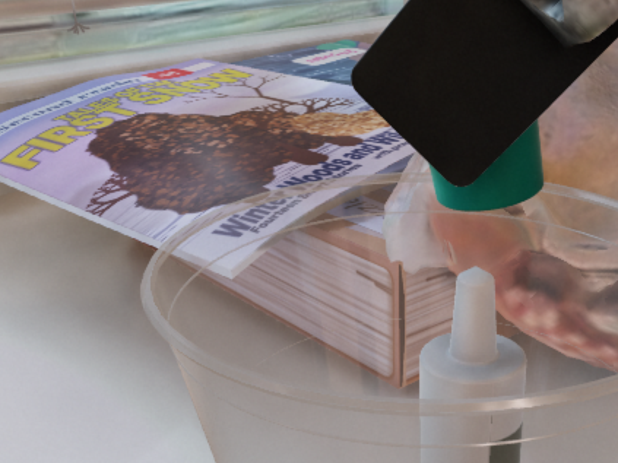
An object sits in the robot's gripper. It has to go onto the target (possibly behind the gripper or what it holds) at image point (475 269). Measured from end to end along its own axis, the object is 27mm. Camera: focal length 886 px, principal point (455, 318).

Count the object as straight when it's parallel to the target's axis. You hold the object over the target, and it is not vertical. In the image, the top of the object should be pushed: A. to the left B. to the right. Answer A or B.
B
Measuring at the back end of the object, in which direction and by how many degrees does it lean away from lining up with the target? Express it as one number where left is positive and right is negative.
+11°
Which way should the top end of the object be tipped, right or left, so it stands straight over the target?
It should be tipped right.
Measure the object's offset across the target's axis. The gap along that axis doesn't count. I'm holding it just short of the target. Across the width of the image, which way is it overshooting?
To the right.
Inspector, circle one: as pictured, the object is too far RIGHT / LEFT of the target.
Right
